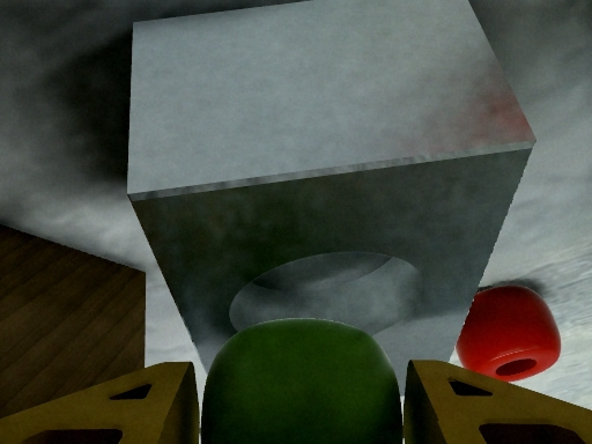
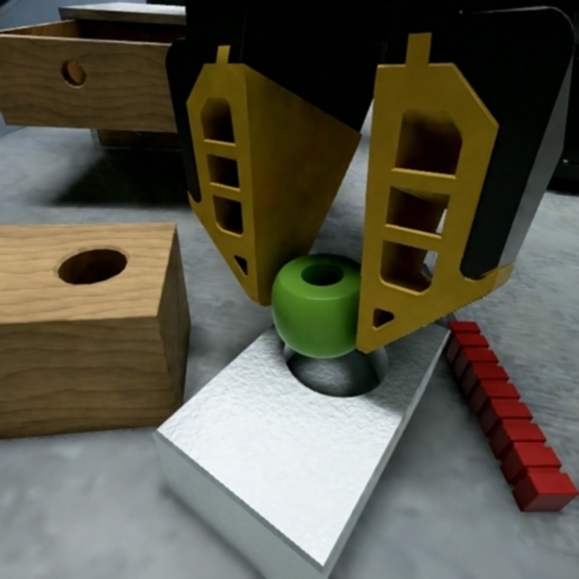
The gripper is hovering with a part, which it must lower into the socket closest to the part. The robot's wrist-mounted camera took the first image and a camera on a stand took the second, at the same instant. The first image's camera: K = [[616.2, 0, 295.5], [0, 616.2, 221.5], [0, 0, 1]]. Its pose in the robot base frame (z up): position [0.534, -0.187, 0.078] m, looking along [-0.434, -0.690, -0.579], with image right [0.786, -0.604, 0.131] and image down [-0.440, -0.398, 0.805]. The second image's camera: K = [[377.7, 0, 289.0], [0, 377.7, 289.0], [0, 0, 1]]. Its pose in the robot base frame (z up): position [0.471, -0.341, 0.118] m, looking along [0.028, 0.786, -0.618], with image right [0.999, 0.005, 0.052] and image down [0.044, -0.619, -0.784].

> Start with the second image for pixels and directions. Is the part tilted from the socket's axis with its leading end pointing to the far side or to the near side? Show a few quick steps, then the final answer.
If it were straight, the part would be seen about 46° from end-on
It's seen about 50° from end-on
Its rear end leans 50 - 46 = 4° to the far side, so its leading end points to the near side
=> near side

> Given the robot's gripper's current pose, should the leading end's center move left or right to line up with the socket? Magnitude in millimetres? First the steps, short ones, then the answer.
Leading end at (322, 330), socket at (335, 353)
Gap along the axis ≈ 6.9 mm
Pushed straight in, it lands at (320, 346)
Its miss has a component of 16.4 px left
Scale that way ≈ 3.31 px/mm
Offset = 16.4 / 3.31 = 5.0 mm
=> 5.0 mm right

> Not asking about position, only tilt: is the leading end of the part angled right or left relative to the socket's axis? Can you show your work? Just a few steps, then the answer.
Leading end at (322, 330)
10 mm back along its center line: (322, 303)
If it were straight, that would be at (326, 305)
The difference has a component of 4.3 px left
At about 3.58 px/mm, that's 4.3 / 3.58 = 1.2 mm
Its rear end leans asin(1.2 / 10) = 7° that way, so its leading end points right
=> right

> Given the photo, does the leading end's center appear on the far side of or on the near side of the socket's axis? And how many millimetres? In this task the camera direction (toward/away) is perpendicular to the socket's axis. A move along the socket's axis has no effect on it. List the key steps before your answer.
The second image: leading end at (322, 330), socket at (335, 353)
The first image: leading end at (301, 351), socket at (327, 305)
Let g be the gap along the axis, d the offset away from the second image's camera, and s the offset to the right in the second image
s ≈ -5.0 mm
In the second image it looks 5.9 mm out along the axis: 0.68 g + 0.73 d + 0.02 s = 5.9
In the first image it looks 6.1 mm out along the axis: 0.89 g - 0.43 d - 0.15 s = 6.1
Solving: g = 6.9 mm, d = 1.8 mm
=> 1.8 mm to the far side
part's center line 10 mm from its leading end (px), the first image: (301, 416)
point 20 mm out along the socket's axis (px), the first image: (350, 431)
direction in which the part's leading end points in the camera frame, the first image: [0.00, -0.81, 0.58]
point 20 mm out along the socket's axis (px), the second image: (345, 303)
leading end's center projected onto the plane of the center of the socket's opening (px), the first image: (295, 311)
